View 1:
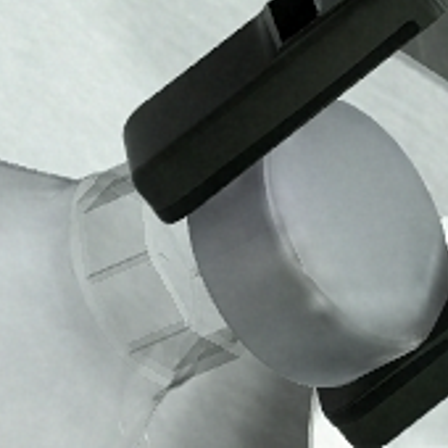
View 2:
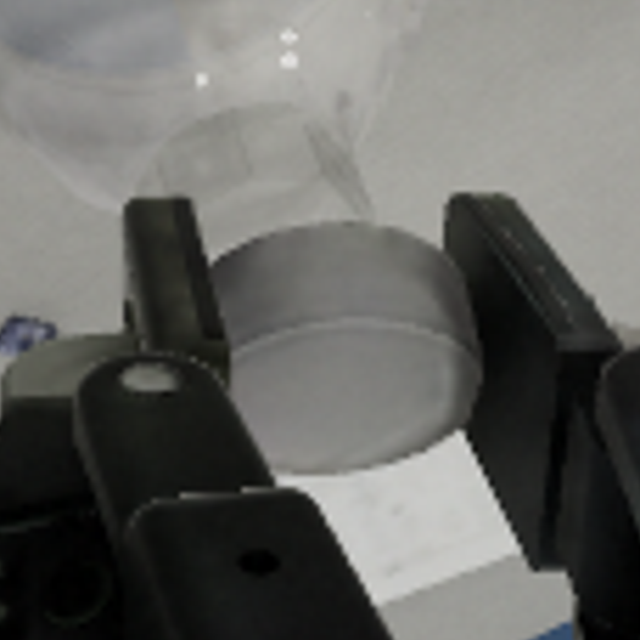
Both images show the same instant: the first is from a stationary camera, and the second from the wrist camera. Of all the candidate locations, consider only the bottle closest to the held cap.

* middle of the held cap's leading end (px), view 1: (278, 262)
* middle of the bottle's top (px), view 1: (203, 249)
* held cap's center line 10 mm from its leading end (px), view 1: (347, 226)
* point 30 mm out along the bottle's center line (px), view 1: (436, 149)
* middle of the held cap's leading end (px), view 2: (320, 304)
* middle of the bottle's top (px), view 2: (264, 247)
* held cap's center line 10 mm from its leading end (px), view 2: (333, 388)
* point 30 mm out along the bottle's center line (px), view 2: (340, 484)
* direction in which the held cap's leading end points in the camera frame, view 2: [-0.02, -0.76, 0.65]
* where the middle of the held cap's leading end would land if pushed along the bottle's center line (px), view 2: (302, 251)
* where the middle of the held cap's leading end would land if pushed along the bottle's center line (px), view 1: (221, 287)
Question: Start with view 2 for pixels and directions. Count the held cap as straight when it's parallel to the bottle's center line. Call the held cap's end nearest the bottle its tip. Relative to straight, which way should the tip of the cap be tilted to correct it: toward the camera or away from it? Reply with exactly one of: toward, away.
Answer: away
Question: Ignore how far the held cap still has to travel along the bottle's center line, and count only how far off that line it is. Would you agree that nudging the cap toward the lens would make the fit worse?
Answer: No
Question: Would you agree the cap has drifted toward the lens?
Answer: No
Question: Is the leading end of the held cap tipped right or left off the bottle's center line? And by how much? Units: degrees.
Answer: right, 8°
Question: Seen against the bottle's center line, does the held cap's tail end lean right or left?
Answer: left
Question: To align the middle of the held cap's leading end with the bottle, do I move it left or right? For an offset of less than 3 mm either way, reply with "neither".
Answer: left
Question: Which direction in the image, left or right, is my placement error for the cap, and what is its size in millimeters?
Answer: Right, 3.6 mm
